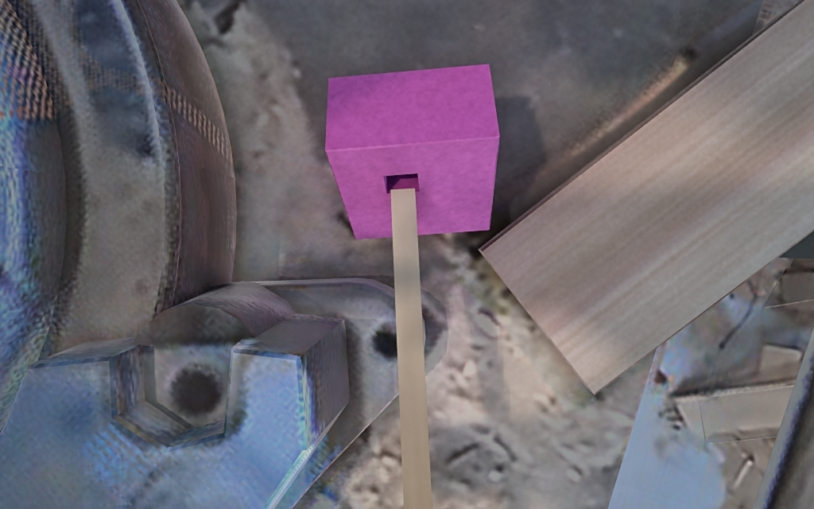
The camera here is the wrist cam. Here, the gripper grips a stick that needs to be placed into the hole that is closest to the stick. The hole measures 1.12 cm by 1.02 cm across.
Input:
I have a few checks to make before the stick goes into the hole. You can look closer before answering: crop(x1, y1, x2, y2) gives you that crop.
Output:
crop(330, 130, 490, 290)
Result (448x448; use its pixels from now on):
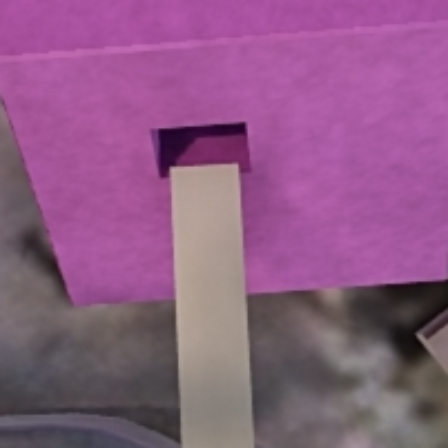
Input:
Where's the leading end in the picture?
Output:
(205, 176)
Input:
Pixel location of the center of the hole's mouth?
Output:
(201, 151)
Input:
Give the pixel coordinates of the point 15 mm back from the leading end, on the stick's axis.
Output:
(211, 295)
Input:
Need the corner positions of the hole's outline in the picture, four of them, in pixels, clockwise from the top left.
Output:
(149, 129), (245, 122), (251, 171), (159, 178)
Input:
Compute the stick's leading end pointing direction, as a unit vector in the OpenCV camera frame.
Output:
[-0.05, -0.96, 0.27]
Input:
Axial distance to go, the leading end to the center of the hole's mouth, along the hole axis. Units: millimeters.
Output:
2.4 mm
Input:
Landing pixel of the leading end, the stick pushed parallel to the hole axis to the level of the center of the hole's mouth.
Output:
(205, 159)
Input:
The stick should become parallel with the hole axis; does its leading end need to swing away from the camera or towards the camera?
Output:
Away
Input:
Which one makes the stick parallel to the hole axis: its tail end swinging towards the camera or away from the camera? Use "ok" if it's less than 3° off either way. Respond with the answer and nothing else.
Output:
Towards
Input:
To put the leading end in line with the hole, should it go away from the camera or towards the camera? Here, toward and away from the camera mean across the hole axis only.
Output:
Towards
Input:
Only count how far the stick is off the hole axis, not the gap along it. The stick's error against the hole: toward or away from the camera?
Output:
Away
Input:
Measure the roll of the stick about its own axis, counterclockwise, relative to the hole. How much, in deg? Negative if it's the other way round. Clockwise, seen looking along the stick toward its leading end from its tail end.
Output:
-2
